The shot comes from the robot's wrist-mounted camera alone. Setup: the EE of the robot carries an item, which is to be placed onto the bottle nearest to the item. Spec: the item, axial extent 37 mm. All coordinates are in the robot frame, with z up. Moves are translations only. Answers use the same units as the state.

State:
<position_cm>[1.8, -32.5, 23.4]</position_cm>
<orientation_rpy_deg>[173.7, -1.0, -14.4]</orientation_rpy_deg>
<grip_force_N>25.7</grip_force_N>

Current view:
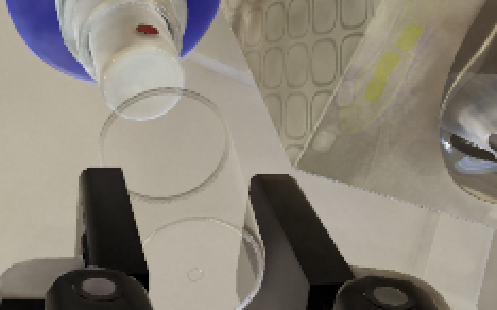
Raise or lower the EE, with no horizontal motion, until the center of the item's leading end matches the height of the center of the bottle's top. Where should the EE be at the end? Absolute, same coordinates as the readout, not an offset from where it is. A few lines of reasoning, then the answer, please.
Now at [1.8, -32.5, 23.4]
Move by [0.0, 0.0, -1.8]
x: 1.8 + 0.0 = 1.8
y: -32.5 + 0.0 = -32.5
z: 23.4 - 1.8 = 21.6
Answer: [1.8, -32.5, 21.6]
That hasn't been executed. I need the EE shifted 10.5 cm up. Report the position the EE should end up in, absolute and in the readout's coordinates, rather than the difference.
[1.8, -32.5, 33.9]
